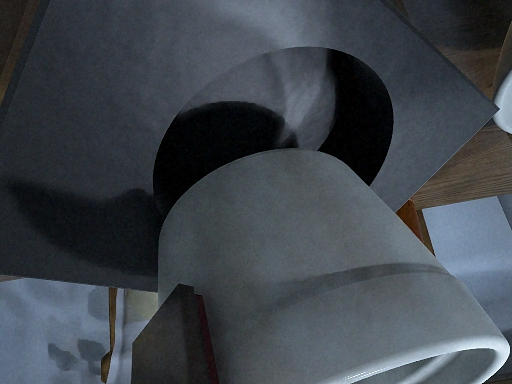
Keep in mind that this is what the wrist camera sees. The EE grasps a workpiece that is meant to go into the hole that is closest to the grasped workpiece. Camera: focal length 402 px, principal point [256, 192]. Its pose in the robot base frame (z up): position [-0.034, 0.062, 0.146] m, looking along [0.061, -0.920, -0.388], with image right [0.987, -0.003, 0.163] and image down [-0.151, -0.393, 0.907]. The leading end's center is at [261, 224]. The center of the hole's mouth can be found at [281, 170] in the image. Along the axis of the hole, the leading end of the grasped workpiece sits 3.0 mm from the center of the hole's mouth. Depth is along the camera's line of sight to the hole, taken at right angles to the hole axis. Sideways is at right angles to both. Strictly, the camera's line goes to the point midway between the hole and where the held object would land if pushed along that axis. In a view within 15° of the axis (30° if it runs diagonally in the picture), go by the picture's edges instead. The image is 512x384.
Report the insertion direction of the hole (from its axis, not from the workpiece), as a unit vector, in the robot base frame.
[-0.18, -0.38, -0.91]

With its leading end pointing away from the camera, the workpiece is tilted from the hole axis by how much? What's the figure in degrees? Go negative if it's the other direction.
-3

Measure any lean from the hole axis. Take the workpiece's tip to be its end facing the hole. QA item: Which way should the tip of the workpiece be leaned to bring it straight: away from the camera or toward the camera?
The tip should be leaned 3° away from the camera.

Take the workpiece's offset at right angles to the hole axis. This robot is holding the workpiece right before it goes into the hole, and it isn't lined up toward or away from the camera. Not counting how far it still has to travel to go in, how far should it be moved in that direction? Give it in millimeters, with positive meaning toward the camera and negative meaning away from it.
+16 mm

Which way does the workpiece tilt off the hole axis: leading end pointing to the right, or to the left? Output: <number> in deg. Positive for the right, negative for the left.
+3

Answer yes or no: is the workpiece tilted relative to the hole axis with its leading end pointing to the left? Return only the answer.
No

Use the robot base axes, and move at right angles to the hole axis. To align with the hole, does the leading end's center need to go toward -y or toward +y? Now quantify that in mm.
+y, 17 mm

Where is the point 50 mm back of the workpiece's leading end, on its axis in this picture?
[318, 365]

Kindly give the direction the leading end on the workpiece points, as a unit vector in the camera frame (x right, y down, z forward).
[-0.29, -0.70, 0.65]

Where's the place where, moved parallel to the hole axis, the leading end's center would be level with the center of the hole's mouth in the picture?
[259, 218]
